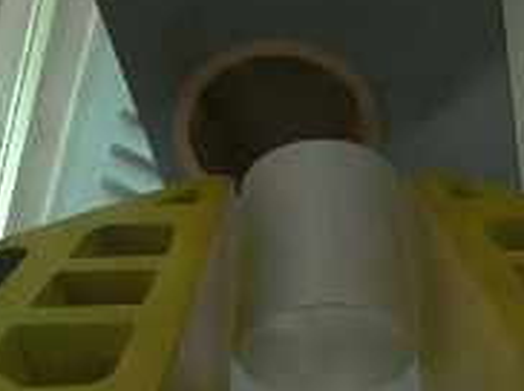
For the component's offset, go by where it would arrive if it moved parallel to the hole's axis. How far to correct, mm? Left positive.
6.6 mm
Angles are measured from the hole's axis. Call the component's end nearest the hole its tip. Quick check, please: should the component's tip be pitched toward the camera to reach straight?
No
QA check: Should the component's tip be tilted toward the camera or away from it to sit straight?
The tip should be tilted 14° away from the camera.
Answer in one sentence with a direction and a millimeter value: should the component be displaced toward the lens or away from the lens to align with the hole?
It should be displaced 5.6 mm toward the lens.
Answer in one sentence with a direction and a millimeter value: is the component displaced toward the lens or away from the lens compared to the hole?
It is displaced 5.6 mm away from the lens.
